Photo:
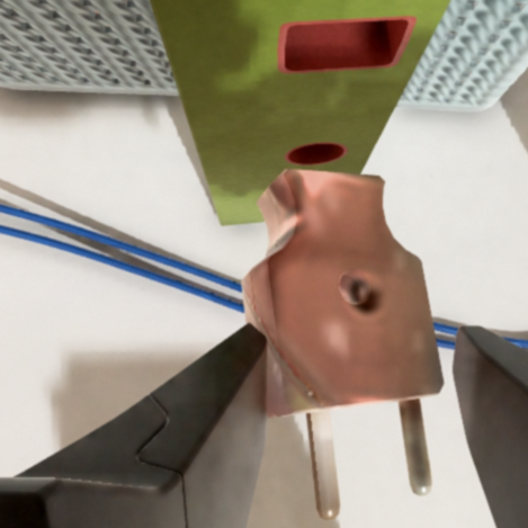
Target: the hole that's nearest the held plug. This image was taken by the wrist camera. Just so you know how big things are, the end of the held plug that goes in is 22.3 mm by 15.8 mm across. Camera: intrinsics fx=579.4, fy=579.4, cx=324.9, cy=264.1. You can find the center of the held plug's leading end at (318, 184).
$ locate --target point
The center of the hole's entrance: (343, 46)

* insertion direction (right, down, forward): [-0.12, -0.98, 0.15]
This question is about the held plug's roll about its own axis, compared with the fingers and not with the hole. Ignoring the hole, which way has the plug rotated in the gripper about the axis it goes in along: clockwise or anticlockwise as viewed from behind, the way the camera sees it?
clockwise
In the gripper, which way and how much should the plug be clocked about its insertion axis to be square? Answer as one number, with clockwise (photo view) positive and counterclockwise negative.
-23°
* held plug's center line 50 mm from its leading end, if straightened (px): (351, 448)
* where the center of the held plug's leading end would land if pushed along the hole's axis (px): (302, 53)
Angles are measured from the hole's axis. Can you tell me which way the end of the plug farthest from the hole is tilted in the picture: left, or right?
Right
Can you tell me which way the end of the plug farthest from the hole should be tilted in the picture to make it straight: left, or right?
Left
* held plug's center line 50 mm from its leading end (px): (358, 451)
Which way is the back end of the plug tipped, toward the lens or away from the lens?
Toward the lens
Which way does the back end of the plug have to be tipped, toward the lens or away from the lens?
Away from the lens
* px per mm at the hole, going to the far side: 2.6
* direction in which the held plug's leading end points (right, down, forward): [-0.14, -0.95, 0.27]
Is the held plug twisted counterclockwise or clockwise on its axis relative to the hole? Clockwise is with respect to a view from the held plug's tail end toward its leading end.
clockwise
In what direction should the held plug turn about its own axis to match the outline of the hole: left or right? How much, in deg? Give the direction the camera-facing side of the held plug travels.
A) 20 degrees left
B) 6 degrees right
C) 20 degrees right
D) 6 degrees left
A
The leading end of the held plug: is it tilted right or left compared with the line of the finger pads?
left
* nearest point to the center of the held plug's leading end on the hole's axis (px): (361, 178)
